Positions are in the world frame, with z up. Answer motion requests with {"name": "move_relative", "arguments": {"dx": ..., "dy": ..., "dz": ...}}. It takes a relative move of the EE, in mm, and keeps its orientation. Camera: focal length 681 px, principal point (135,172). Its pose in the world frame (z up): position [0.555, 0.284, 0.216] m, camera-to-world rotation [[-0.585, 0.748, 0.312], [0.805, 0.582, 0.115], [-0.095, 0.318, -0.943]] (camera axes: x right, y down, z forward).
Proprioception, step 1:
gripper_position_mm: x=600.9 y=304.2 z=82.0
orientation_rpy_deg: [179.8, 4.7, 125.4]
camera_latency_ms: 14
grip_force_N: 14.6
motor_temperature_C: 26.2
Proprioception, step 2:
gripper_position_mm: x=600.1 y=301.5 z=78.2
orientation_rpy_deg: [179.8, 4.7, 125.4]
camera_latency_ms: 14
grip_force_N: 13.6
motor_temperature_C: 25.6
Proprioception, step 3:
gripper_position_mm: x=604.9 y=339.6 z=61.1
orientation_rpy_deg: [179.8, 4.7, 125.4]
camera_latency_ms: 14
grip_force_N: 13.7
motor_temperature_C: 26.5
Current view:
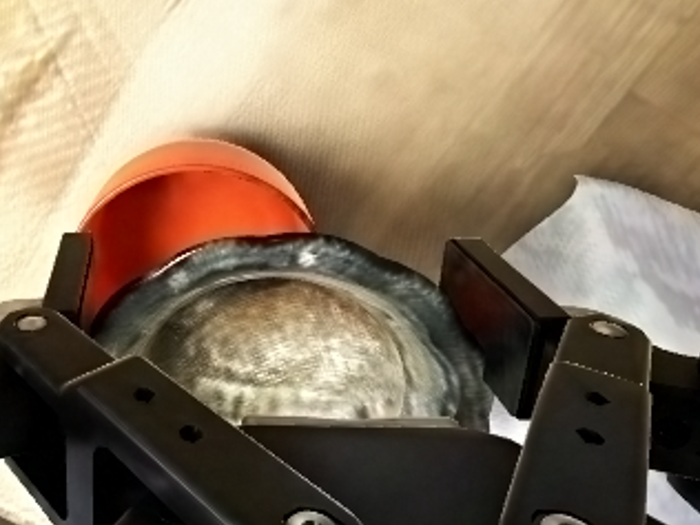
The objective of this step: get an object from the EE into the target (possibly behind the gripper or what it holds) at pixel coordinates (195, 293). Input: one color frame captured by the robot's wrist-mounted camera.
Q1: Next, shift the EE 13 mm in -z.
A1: {"name": "move_relative", "arguments": {"dx": 0.0, "dy": 0.0, "dz": -13.0}}

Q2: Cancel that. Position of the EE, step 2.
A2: x=600.1 y=301.5 z=78.2

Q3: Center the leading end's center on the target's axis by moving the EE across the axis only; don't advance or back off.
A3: {"name": "move_relative", "arguments": {"dx": 4.2, "dy": -18.7, "dz": 0.0}}
